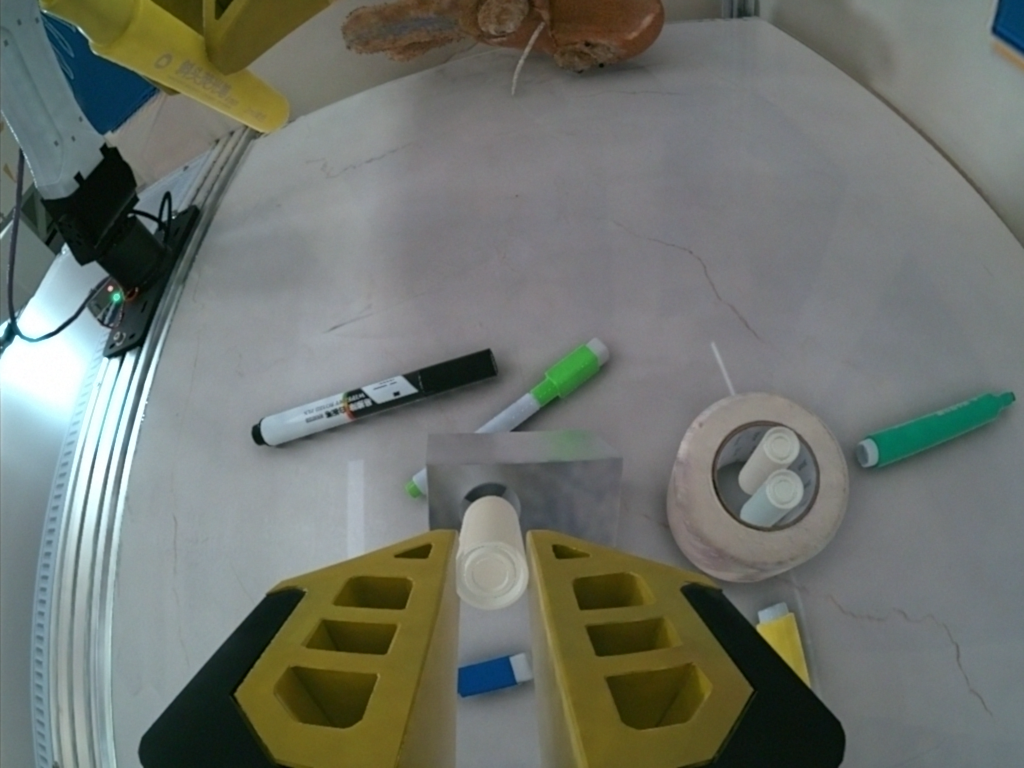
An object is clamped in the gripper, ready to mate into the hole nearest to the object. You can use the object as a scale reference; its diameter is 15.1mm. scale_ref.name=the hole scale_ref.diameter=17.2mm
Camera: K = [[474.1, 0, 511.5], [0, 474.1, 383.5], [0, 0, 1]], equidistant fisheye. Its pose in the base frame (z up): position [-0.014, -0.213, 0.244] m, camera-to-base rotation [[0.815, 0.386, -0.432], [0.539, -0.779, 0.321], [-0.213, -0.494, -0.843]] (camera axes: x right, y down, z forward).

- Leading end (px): (491, 522)
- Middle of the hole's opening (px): (490, 510)
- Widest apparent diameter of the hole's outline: 62 px
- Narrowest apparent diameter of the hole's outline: 55 px
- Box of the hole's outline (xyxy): [459, 481, 520, 537]
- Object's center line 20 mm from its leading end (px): (490, 544)
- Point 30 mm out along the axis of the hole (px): (505, 565)
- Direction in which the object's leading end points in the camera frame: [-0.04, 0.03, 1.00]
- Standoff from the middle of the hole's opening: 2.8 mm
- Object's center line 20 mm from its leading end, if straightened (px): (500, 558)
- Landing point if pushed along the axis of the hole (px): (489, 518)
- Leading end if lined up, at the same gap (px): (491, 515)
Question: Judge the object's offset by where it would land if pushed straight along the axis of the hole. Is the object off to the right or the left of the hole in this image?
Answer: The left
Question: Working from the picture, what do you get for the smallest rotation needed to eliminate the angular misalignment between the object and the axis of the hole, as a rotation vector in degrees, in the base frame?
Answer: [6, 11, 0]
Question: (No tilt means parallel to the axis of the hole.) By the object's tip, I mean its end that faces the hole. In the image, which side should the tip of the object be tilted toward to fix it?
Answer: Left
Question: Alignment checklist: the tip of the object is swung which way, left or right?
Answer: right
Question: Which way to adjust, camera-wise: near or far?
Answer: Near.
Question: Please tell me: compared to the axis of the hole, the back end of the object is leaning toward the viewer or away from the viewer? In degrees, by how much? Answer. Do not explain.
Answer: 12° toward
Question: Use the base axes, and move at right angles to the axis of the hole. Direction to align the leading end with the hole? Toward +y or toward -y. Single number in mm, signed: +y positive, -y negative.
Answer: 1.8
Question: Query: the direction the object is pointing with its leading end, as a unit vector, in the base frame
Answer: [-0.45, 0.27, -0.85]
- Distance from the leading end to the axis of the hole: 2.4 mm
